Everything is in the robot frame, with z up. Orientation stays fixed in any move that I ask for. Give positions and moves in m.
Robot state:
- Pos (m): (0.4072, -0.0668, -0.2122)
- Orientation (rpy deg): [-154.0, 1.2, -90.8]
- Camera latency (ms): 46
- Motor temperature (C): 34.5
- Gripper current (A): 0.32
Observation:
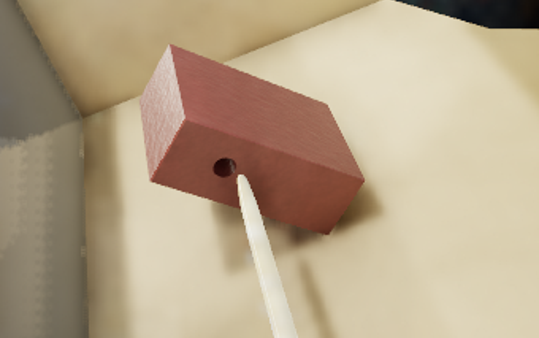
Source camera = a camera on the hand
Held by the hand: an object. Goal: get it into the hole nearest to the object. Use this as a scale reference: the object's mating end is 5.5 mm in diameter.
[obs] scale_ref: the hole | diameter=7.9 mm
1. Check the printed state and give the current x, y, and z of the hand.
(0.4072, -0.0668, -0.2122)
